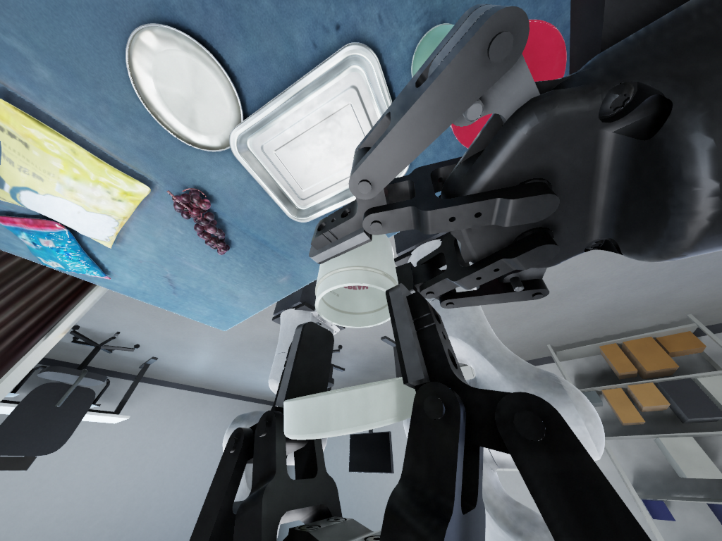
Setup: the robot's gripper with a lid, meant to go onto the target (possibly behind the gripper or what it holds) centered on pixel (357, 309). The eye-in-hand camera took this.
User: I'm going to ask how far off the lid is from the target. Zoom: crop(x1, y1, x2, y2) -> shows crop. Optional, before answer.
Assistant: crop(230, 190, 520, 480)
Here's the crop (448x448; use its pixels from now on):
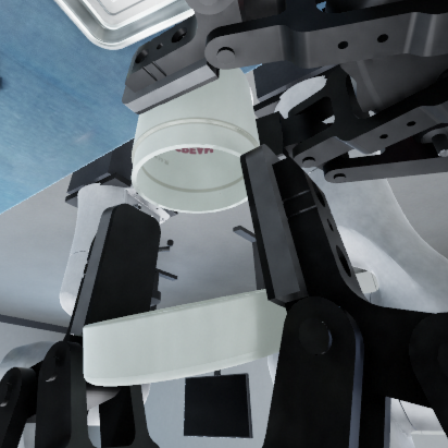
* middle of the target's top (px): (196, 184)
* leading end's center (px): (194, 303)
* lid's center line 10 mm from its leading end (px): (200, 350)
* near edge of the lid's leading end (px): (200, 304)
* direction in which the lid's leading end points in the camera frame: [-0.17, -0.88, 0.45]
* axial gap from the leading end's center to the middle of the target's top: 40 mm
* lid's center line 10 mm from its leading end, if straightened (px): (193, 350)
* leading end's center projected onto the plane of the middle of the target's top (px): (196, 171)

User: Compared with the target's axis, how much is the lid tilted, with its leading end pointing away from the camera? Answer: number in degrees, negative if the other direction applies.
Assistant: -14

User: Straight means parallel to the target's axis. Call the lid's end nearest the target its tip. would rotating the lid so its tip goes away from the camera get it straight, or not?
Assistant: yes

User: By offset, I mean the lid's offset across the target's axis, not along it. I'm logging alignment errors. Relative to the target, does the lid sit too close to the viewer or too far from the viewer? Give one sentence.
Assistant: It sits too close to the viewer.

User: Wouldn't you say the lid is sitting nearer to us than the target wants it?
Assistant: Yes

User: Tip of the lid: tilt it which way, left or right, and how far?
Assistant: 10° to the right

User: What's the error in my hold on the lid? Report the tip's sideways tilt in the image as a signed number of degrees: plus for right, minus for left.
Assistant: -10°
